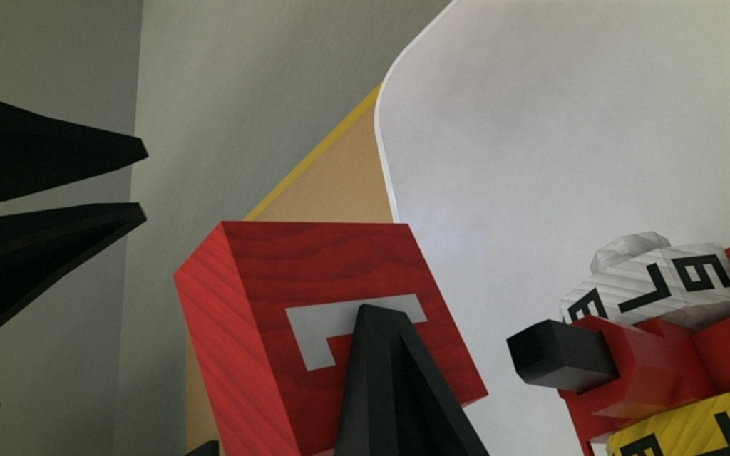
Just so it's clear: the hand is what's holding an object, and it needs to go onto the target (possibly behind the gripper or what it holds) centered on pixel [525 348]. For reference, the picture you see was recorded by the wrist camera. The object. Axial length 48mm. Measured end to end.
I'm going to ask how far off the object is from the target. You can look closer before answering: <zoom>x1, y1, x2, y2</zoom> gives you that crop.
<zoom>300, 126, 630, 456</zoom>
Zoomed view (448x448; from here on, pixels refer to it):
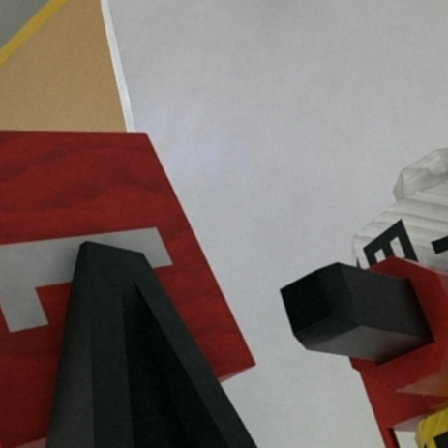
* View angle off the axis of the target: 37°
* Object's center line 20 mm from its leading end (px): (69, 282)
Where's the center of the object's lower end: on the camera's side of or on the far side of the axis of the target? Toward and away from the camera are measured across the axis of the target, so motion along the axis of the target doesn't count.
Far side
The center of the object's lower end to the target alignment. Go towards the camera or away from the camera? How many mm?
8.0 mm towards
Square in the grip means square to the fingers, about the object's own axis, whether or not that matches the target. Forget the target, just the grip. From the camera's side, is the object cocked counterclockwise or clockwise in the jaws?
counterclockwise
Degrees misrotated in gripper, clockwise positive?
-5°
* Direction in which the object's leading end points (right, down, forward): [0.70, 0.00, 0.72]
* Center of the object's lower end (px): (158, 268)
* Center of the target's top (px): (305, 301)
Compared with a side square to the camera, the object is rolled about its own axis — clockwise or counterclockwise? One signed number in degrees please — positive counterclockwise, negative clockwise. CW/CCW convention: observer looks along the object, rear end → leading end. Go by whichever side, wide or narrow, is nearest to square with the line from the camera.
+18
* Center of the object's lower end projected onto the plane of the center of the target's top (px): (269, 291)
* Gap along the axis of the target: 28.1 mm
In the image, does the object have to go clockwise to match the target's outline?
Yes.
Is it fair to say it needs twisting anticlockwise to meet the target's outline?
No
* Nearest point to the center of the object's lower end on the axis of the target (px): (193, 278)
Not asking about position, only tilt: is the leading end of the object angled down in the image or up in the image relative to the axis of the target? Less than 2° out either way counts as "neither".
Up
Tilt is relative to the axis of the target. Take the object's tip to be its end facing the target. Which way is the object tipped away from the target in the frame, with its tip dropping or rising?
rising
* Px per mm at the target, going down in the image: 5.8
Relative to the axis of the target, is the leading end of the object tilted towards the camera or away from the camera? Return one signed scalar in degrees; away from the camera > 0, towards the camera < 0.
+8
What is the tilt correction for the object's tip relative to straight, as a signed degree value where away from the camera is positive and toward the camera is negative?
-8°
